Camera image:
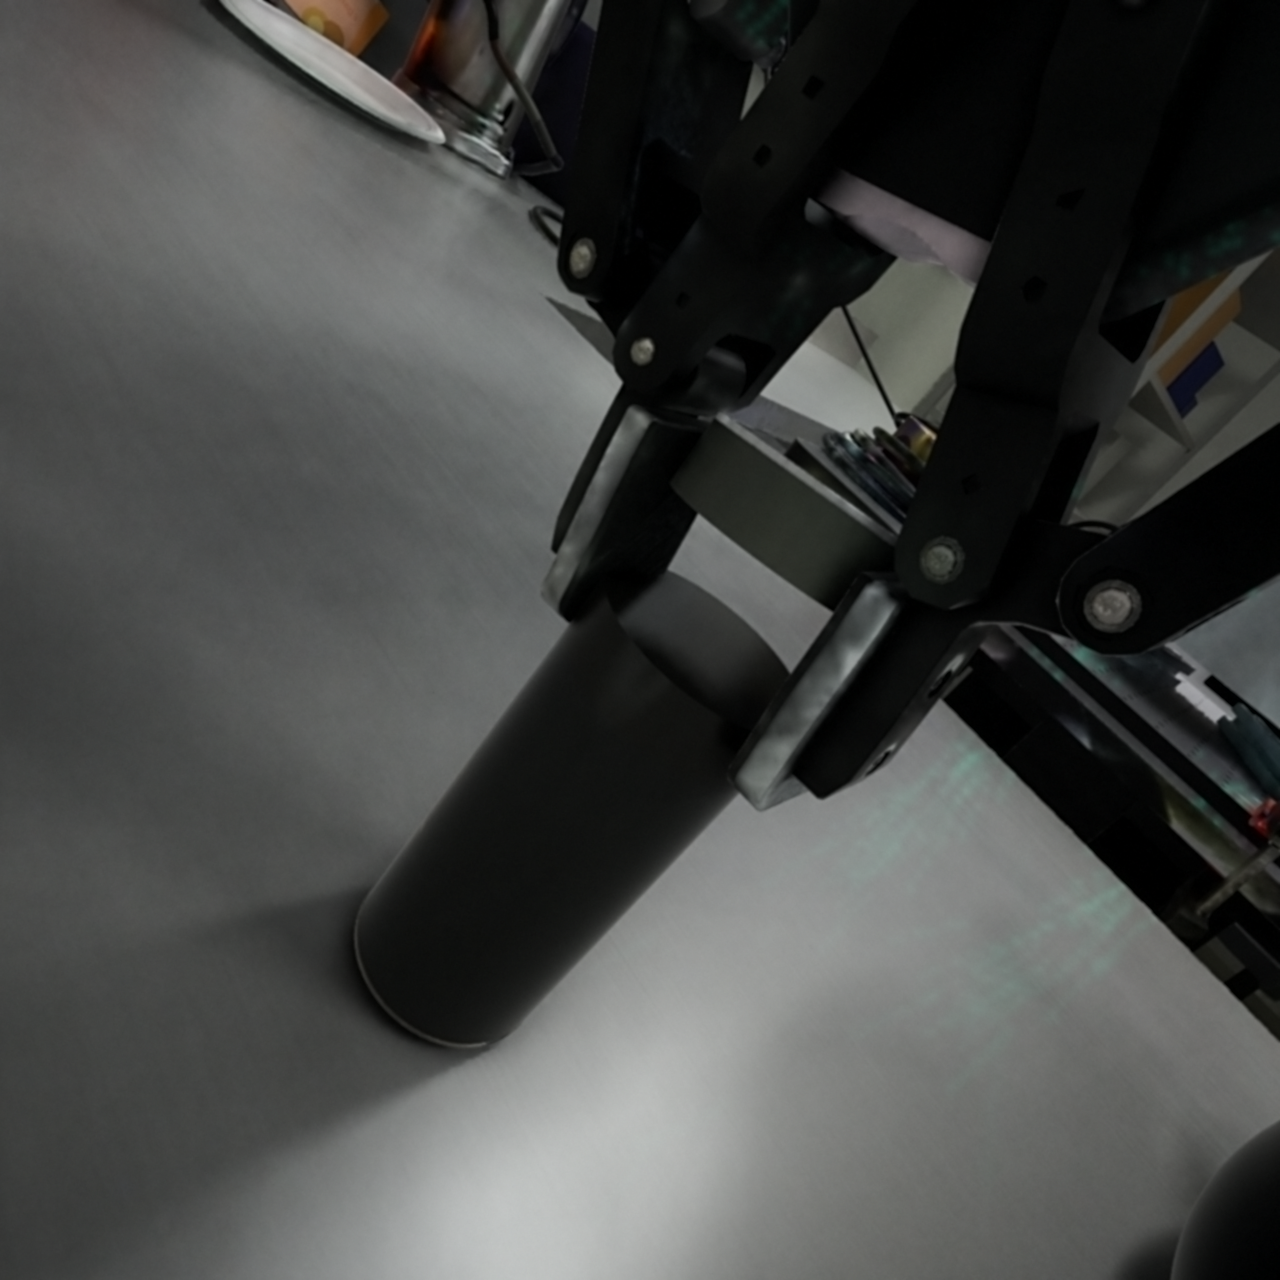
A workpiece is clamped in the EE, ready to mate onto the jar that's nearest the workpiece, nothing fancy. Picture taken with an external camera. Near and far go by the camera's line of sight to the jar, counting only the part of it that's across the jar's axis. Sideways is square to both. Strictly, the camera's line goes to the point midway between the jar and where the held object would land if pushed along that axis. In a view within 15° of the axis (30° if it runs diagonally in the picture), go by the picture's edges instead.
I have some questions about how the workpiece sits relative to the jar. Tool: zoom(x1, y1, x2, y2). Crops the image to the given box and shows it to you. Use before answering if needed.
zoom(490, 390, 940, 840)
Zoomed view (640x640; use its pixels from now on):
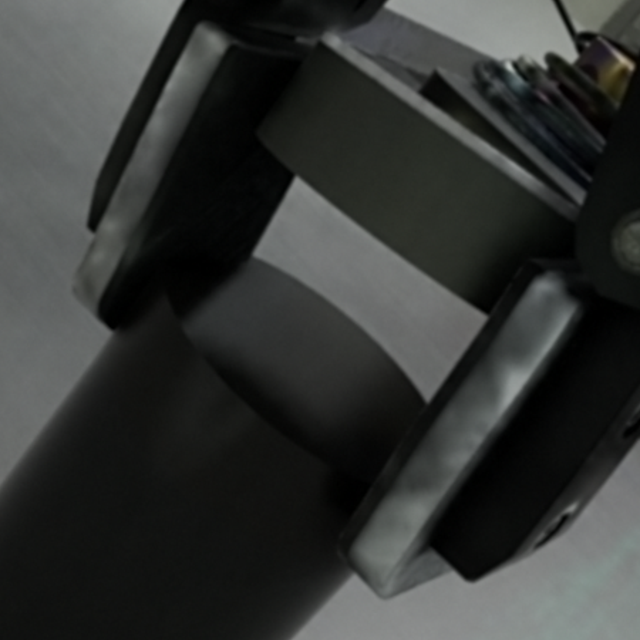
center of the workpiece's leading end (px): (407, 238)
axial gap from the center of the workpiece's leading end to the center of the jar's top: 17.9 mm
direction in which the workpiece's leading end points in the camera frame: [-0.57, 0.79, 0.25]
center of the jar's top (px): (310, 360)
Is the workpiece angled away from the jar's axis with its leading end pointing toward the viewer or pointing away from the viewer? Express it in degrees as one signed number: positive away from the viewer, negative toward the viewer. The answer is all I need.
-10
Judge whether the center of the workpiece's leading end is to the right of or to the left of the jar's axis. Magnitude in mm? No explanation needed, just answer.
0.4 mm left
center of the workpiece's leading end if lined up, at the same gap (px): (409, 241)
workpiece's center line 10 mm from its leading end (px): (464, 162)
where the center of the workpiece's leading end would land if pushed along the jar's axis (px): (309, 356)
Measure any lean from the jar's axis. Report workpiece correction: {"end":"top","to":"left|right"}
{"end":"top","to":"right"}
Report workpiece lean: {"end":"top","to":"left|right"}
{"end":"top","to":"left"}
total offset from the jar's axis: 0.6 mm
